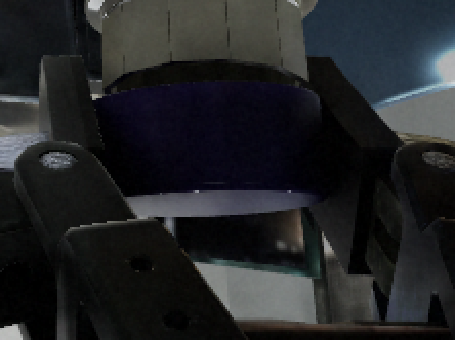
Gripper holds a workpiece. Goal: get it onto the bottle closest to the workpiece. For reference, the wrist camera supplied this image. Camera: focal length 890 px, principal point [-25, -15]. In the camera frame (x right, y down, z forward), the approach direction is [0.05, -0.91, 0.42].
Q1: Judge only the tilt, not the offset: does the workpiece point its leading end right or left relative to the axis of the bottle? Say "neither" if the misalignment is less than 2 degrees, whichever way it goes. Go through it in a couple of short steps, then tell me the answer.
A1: Leading end at [194, 106]
10 mm back along its center line: [199, 164]
If it were straight, that would be at [197, 163]
The difference has a component of 1.3 px right
At about 6.05 px/mm, that's 1.3 / 6.05 = 0.2 mm
Its back end leans asin(0.2 / 10) = 1° that way, so its leading end points left
Final answer: neither

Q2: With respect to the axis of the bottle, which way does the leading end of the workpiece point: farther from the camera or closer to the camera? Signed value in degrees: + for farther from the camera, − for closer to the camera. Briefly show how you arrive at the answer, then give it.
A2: If it were straight, the workpiece would be seen about 73° from end-on
It's seen about 78° from end-on
Its back end leans 78 - 73 = 5° farther from the camera, so its leading end points closer to the camera
Final answer: -5

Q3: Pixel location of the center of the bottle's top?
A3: [204, 94]

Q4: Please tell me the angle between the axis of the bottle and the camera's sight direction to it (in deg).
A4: 72

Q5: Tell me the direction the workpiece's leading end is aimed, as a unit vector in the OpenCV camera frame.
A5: [0.00, -0.94, 0.34]

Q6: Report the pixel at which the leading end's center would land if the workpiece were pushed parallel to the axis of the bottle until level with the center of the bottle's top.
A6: [193, 93]
